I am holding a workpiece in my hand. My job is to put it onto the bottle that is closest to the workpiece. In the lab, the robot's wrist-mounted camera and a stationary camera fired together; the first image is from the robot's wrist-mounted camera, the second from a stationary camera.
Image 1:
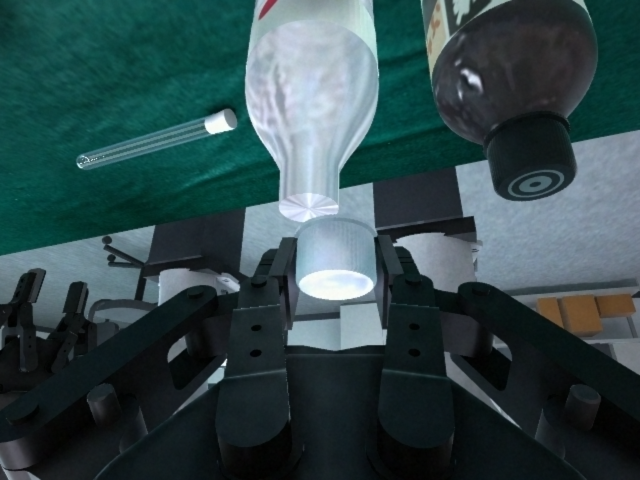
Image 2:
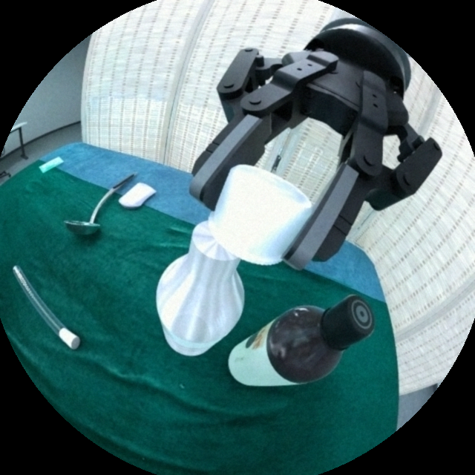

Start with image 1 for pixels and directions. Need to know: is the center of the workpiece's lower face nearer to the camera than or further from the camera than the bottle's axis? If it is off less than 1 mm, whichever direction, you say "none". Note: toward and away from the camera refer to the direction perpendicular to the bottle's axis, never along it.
none
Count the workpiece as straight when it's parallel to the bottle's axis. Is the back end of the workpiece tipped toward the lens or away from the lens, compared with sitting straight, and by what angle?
Toward the lens, 7°
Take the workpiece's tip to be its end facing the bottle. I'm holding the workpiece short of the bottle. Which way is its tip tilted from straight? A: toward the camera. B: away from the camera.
B
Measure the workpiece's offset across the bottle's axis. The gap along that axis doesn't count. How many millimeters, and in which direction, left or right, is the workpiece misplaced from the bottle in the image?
12 mm, right
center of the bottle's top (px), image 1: (308, 209)
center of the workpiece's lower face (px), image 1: (335, 237)
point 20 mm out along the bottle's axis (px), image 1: (307, 252)
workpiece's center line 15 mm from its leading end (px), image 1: (335, 269)
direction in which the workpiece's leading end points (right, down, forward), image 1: [0.02, -0.86, 0.51]
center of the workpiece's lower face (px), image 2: (250, 231)
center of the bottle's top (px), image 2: (220, 238)
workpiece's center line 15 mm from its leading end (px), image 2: (266, 200)
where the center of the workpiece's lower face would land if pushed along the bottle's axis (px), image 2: (239, 252)
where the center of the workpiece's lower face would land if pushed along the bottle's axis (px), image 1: (335, 209)
